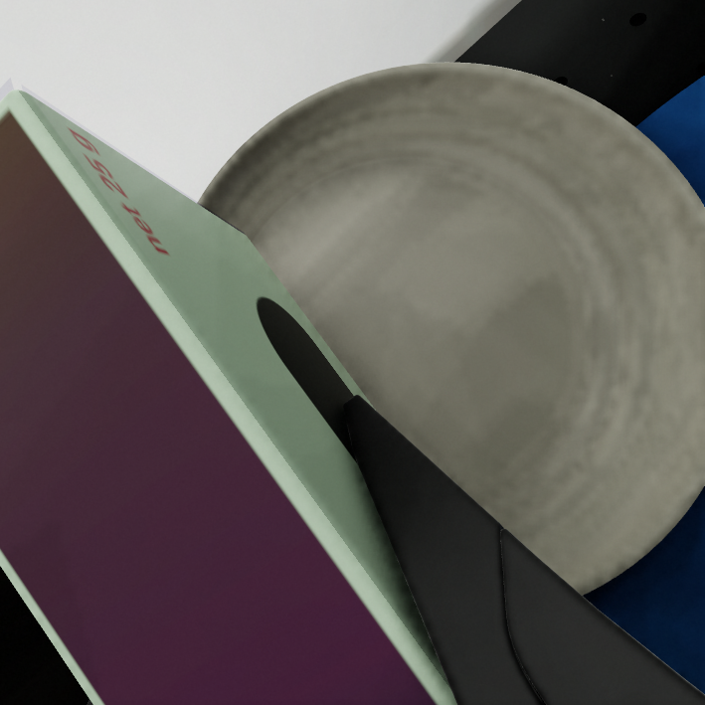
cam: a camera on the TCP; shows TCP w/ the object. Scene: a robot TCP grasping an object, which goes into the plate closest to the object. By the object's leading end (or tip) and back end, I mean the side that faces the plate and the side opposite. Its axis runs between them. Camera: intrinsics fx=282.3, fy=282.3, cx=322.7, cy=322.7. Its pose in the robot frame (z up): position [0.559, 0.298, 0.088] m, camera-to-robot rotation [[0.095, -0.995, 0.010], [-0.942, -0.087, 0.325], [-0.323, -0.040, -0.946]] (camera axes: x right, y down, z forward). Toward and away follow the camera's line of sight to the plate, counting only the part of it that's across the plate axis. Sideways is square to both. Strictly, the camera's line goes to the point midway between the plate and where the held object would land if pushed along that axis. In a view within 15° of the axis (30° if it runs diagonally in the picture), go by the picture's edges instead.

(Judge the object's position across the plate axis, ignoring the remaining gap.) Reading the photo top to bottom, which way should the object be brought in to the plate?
Toward the top
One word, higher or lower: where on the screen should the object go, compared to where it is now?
higher
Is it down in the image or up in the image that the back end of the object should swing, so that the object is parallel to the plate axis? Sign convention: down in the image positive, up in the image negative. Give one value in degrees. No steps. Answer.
-9.4
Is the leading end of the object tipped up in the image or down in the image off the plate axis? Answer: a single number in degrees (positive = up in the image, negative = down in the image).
9.4
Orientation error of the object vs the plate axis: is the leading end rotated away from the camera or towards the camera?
Away
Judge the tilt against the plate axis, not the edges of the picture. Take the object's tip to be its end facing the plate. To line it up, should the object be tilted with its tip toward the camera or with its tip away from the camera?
Tilt it 8.8° with its tip toward the camera.
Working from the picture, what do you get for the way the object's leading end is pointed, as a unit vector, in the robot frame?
[0.07, 0.21, -0.98]
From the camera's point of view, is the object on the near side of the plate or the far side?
The far side.
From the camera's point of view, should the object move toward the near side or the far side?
Toward the near side.
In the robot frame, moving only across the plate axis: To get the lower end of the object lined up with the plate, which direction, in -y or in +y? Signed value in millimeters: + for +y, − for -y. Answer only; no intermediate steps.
-11.8
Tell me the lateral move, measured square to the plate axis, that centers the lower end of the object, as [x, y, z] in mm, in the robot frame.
[28.7, -11.8, 0.0]
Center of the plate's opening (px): (361, 329)
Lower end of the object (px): (307, 412)
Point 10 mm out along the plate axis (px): (355, 328)
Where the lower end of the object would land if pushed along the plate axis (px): (324, 400)
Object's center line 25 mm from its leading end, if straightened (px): (268, 438)
